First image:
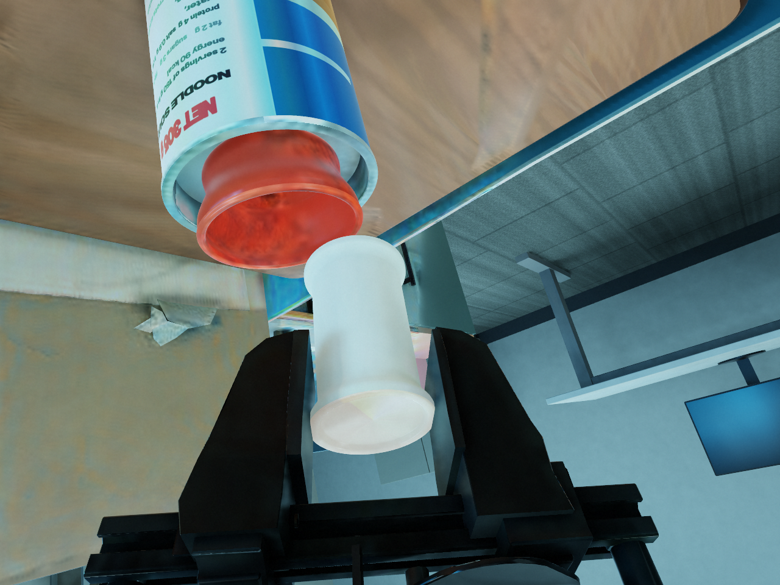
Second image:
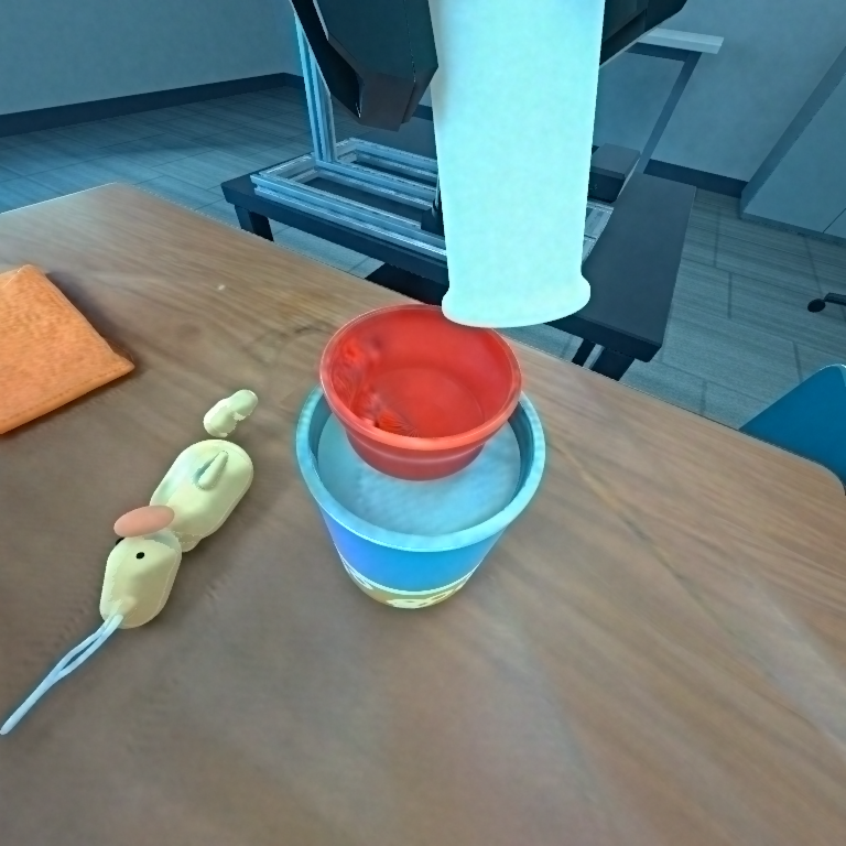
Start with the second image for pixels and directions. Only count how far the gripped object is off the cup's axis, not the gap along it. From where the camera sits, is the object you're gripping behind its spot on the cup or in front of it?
Behind
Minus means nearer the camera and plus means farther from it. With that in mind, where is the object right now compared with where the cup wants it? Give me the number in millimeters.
+6.5 mm
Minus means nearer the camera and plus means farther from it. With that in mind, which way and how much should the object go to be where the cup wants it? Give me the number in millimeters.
-6.5 mm
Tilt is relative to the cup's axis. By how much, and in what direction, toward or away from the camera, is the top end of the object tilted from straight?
16° away from the camera
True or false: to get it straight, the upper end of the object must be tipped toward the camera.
True
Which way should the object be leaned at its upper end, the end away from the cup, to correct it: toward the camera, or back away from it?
Toward the camera
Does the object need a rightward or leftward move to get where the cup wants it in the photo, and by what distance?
Leftward, 16.8 mm
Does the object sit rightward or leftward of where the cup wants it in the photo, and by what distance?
Rightward, 16.8 mm
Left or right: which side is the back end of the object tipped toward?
Left
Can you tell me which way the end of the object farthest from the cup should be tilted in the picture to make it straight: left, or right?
Right
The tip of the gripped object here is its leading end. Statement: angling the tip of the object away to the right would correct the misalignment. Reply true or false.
false
